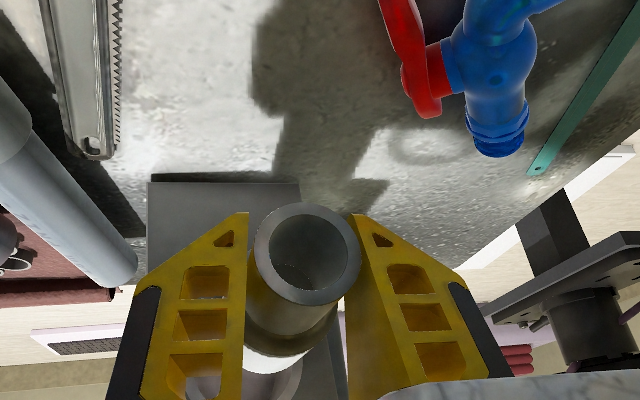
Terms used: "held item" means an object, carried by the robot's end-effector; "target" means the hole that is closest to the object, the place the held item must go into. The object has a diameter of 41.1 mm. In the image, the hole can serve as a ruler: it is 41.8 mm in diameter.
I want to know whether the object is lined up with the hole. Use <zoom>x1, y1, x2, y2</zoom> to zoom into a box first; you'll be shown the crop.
<zoom>160, 140, 420, 400</zoom>
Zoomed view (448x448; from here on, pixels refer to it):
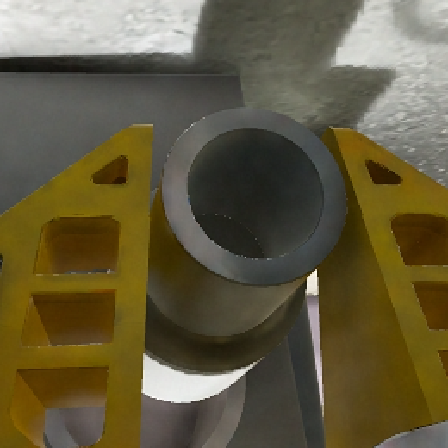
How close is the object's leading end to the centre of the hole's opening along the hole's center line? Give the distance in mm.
Unclear when looking along the axis: roughly 0 to 13 mm. A side view would help.
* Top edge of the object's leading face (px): (187, 238)
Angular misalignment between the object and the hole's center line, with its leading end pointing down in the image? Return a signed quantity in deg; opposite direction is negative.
-1.8
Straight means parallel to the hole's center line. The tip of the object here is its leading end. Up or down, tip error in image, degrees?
Up 1.8°
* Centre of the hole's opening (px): (145, 377)
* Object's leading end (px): (182, 316)
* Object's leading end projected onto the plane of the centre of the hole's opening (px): (181, 318)
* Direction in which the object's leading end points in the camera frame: [-0.24, 0.48, 0.84]
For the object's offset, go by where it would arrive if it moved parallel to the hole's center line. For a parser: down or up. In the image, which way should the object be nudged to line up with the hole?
down
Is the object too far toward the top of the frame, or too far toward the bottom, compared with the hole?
Too far toward the top
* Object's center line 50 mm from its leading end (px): (218, 256)
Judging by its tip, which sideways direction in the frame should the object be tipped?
Left
